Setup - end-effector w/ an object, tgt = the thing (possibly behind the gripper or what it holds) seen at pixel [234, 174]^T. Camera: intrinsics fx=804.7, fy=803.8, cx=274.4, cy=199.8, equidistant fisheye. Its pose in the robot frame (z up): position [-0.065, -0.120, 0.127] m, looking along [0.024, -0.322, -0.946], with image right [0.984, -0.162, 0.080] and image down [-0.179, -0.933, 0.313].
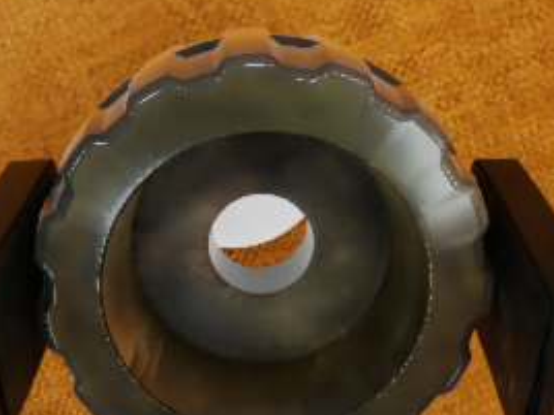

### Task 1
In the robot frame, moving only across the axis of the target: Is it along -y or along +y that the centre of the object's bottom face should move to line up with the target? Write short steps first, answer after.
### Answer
Move right ≈ -2.7 mm, along [1.00, -0.03, 0.00]
Move to the far side ≈ -7.5 mm, along [-0.03, -1.00, 0.00]
y: -2.7 × -0.03 + -7.5 × -1.0 = 7.6 mm
So: +y

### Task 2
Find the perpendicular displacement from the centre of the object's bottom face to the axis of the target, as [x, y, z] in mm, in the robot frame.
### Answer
[-2.5, 7.6, 0.0]

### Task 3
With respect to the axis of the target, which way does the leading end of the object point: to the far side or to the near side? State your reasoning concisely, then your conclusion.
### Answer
Leading end at (259, 221)
30 mm back along its center line: (266, 291)
If it were straight, that would be at (273, 302)
The difference has a component of 12.7 px to the near side
At about 7.28 px/mm, that's 12.7 / 7.28 = 1.7 mm
Its tail end leans asin(1.7 / 30) = 3° that way, so its leading end points to the far side
So: Far side

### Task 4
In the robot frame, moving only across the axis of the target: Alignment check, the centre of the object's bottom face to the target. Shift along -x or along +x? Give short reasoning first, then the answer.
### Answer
Move right ≈ -2.7 mm, along [1.00, -0.03, 0.00]
Move to the far side ≈ -7.5 mm, along [-0.03, -1.00, 0.00]
x: -2.7 × 1.0 + -7.5 × -0.03 = -2.5 mm
So: -x

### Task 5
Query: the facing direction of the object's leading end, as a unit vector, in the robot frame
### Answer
[0.02, -0.06, -1.00]

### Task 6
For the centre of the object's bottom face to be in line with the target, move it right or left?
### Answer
Left

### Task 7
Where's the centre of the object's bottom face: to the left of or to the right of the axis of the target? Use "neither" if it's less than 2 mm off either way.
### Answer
Right

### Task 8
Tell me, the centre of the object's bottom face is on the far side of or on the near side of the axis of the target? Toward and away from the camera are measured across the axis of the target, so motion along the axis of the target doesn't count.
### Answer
Far side

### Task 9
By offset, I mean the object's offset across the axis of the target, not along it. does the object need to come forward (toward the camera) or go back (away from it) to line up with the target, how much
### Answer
forward, 7.5 mm
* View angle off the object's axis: 17°
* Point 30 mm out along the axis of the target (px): (242, 243)
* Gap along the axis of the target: 2.6 mm
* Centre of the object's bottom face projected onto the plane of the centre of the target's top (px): (258, 215)
